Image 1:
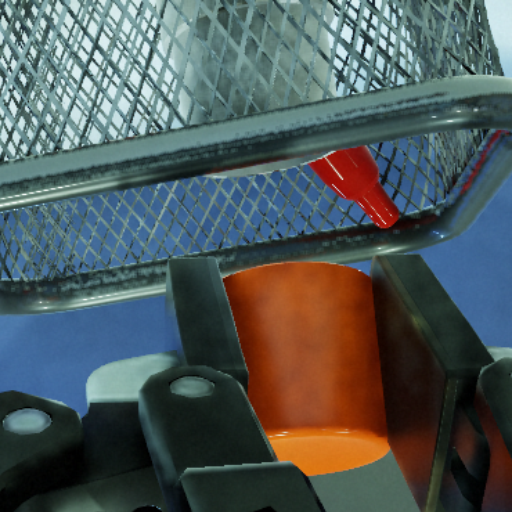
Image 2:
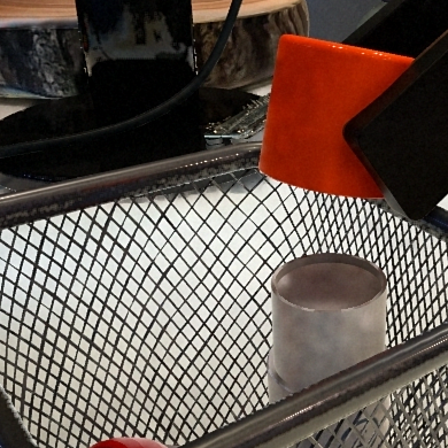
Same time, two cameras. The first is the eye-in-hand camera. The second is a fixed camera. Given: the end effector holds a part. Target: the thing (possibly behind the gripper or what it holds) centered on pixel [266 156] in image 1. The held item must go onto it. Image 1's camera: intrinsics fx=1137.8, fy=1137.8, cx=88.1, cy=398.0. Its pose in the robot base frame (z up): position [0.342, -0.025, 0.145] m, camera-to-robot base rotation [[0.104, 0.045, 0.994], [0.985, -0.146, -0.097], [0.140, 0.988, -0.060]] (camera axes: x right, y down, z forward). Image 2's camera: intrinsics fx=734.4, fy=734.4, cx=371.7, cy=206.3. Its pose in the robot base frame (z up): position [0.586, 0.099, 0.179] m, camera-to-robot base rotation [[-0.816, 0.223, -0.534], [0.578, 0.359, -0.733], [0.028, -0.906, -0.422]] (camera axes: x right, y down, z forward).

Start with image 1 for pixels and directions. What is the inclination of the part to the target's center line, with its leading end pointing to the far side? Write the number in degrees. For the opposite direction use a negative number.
15
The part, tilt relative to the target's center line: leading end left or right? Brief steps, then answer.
Leading end at x=284, y=297
20 mm back along its center line: x=295, y=423
If it were straight, that would be at x=304, y=427
The difference has a component of 7.9 px left
At about 6.81 px/mm, that's 7.9 / 6.81 = 1.2 mm
Its rear end leans asin(1.2 / 20) = 3° that way, so its leading end points right
=> Right
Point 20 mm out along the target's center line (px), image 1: x=285, y=284
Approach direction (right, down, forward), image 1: [-0.14, -0.99, 0.06]
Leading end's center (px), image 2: x=329, y=179
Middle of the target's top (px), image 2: x=329, y=280
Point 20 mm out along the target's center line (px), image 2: x=329, y=190
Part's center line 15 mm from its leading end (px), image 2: x=342, y=101
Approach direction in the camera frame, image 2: [-0.03, 0.91, 0.42]
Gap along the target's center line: 21.9 mm
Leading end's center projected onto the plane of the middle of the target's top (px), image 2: x=328, y=278
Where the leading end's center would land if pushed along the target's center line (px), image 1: x=263, y=156
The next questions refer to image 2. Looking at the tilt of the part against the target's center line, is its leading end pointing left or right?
Left
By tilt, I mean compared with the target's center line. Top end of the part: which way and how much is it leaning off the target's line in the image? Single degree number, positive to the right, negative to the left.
10°
